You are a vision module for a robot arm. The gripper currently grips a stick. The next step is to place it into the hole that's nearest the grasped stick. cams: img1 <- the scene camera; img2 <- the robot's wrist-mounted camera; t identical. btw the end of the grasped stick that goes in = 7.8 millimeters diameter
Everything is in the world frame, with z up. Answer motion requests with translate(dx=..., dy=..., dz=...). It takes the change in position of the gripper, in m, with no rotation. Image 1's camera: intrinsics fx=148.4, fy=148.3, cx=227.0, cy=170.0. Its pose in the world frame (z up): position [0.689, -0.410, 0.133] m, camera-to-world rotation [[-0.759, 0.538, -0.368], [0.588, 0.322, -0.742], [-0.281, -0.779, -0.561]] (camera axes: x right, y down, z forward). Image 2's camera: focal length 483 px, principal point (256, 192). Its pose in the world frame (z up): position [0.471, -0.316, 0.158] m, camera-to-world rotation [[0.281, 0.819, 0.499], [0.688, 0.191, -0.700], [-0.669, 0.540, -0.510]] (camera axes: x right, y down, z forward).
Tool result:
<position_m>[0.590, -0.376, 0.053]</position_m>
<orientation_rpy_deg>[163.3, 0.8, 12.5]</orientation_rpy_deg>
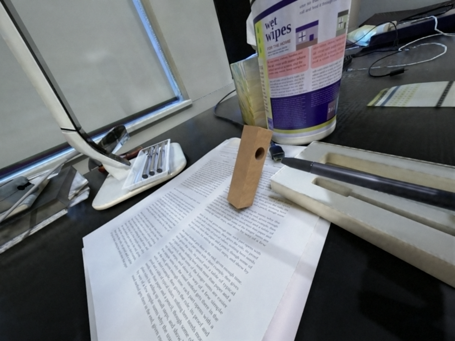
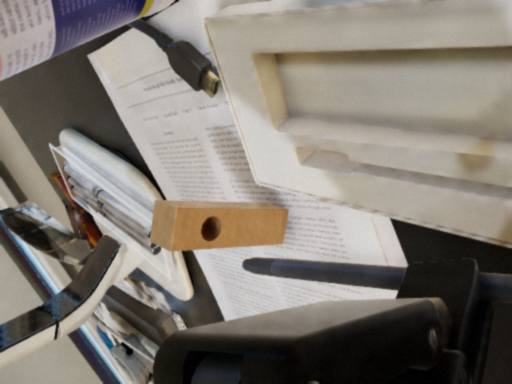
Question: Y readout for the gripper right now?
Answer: -0.376
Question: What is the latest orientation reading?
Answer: [163.3, 0.8, 12.5]
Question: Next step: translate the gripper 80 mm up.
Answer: translate(dx=0.000, dy=0.000, dz=0.080)
